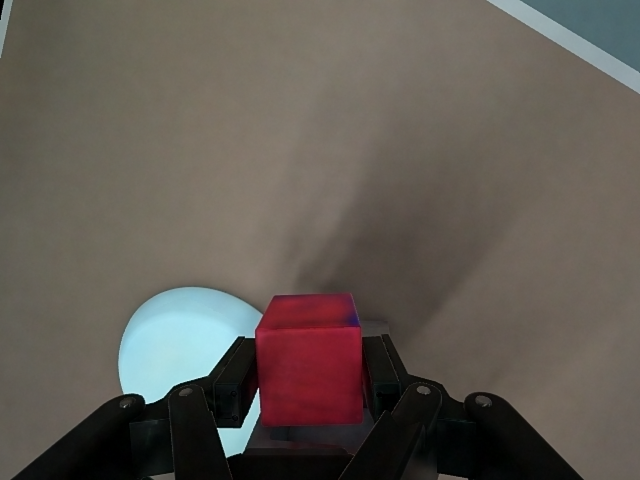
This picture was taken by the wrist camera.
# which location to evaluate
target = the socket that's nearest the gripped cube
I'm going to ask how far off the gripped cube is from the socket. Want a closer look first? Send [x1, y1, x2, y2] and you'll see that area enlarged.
[170, 250, 400, 480]
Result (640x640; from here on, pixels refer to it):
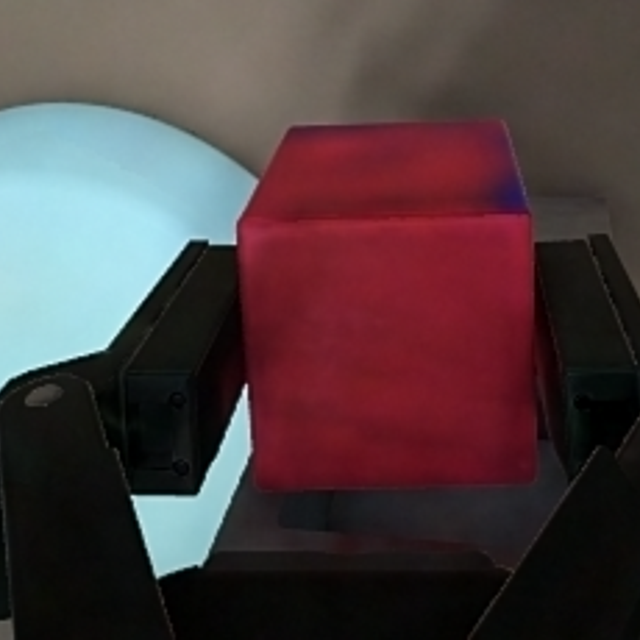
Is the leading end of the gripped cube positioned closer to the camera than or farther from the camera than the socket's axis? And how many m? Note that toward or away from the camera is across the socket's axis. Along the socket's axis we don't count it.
0.0008 m farther
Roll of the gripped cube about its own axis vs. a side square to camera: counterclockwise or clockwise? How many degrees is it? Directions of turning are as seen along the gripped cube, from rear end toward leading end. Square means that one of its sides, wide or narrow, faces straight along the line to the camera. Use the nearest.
4° clockwise
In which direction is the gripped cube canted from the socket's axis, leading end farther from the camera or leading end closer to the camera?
Closer
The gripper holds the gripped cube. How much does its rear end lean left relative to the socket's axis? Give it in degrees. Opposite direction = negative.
-1
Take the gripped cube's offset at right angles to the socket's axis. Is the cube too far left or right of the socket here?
left
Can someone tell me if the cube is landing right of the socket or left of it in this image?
It's landing left of it.
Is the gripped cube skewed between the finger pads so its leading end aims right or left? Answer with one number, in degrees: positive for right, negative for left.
0
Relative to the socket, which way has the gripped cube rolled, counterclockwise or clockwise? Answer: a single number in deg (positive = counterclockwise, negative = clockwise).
7
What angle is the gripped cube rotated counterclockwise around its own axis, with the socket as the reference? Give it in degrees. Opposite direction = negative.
7
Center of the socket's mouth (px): (441, 420)
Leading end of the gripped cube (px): (400, 398)
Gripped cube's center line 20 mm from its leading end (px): (396, 304)
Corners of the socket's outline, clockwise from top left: (344, 328), (569, 337), (580, 552), (273, 527)
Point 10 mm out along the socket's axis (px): (438, 377)
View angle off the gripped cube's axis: 55°
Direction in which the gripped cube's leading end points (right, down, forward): [0.04, 0.99, 0.13]
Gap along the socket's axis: 0.0052 m
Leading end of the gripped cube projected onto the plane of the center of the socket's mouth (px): (402, 420)
